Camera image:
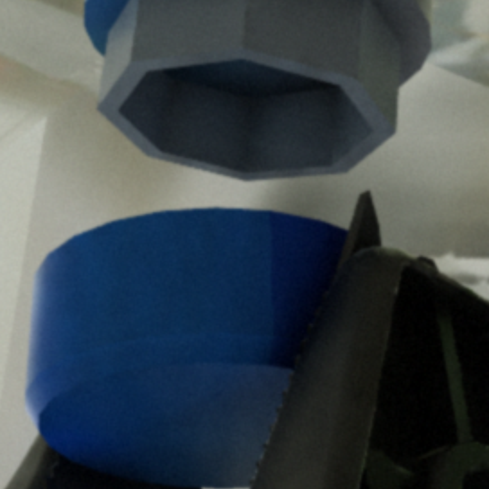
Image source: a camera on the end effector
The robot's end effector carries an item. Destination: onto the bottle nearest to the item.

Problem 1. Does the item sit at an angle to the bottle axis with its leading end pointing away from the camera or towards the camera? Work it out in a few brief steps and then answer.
If it were straight, the item would be seen about 71° from end-on
It's seen about 65° from end-on
Its back end leans 71 - 65 = 6° towards the camera, so its leading end points away from the camera
So: Away

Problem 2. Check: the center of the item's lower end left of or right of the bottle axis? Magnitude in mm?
Left, 0.5 mm

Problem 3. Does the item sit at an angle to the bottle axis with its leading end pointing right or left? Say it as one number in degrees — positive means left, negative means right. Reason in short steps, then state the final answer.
Leading end at [218, 296]
10 mm back along its center line: [218, 434]
If it were straight, that would be at [204, 438]
The difference has a component of 13.8 px right
At about 15.15 px/mm, that's 13.8 / 15.15 = 0.9 mm
Its back end leans asin(0.9 / 10) = 5° that way, so its leading end points left
So: 5

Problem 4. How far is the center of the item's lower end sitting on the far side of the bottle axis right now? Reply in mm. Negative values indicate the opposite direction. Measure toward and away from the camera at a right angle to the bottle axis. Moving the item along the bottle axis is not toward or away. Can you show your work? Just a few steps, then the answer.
Leading end at [218, 296], bottle at [243, 122]
Gap along the axis ≈ 11.2 mm
Pushed straight on, it lands at [233, 150]
Its miss has a component of 29.2 px away from the camera
Scale that way ≈ 6.0 px/mm
Offset = 29.2 / 6.0 = 4.9 mm
So: 4.9

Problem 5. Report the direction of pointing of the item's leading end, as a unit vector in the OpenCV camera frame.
[0.04, -0.85, 0.52]

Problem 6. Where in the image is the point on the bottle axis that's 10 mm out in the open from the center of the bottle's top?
[230, 255]

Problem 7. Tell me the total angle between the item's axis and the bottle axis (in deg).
8 degrees
